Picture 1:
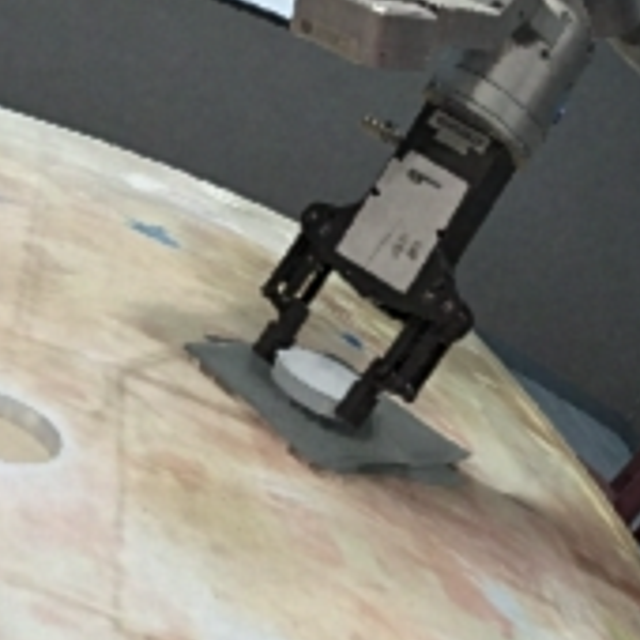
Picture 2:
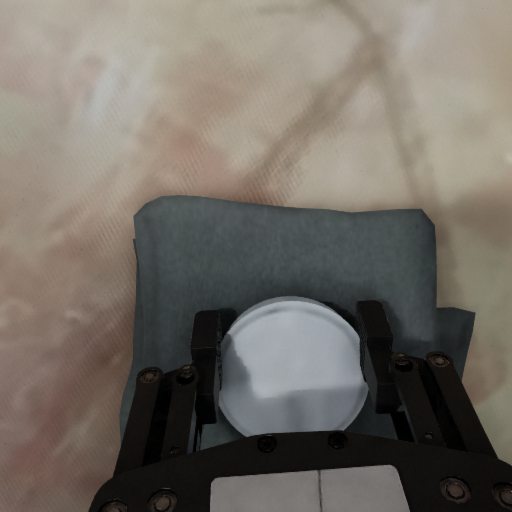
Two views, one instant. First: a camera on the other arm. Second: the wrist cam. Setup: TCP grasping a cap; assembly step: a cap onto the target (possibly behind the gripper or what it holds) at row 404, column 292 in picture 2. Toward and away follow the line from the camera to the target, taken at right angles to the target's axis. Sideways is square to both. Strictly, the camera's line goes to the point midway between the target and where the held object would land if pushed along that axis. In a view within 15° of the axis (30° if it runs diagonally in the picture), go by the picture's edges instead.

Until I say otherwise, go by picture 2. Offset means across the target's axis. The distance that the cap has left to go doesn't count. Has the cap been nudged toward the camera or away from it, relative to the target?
Toward it

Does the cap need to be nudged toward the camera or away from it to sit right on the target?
Away from it

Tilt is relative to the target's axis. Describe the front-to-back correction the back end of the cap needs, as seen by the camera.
Leaning away from the camera

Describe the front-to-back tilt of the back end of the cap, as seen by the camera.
Leaning toward the camera

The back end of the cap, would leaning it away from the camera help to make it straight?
Yes
